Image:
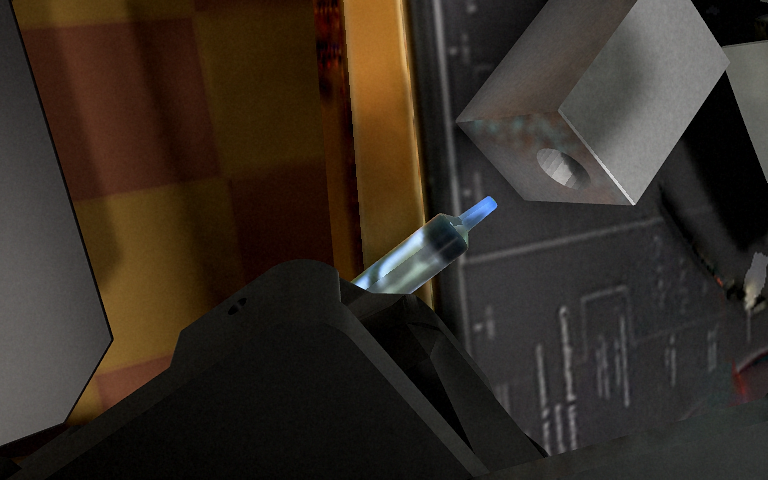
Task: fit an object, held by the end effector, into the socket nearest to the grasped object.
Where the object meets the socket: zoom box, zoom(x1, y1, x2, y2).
zoom(330, 30, 670, 370)
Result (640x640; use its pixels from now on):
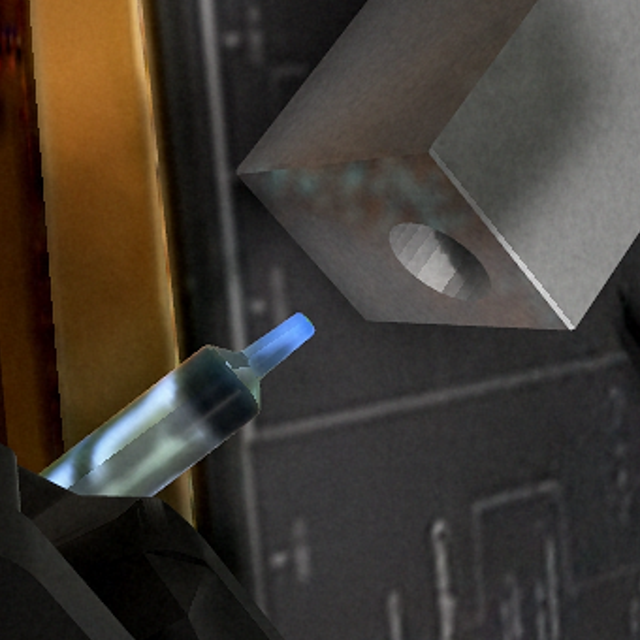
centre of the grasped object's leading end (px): (308, 321)
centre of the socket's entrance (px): (439, 262)
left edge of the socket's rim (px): (391, 229)
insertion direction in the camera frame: [0.59, -0.77, 0.25]
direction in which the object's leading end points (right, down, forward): [0.79, -0.61, -0.01]
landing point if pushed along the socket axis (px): (382, 219)
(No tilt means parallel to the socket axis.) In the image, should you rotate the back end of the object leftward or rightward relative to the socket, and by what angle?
Rightward, 16.6°
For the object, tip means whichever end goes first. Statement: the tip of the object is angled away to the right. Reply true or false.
true
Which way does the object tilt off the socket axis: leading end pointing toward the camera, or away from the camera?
toward
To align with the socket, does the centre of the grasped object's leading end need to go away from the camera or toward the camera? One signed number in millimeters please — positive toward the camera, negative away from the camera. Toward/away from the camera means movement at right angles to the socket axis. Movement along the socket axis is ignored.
-1.1
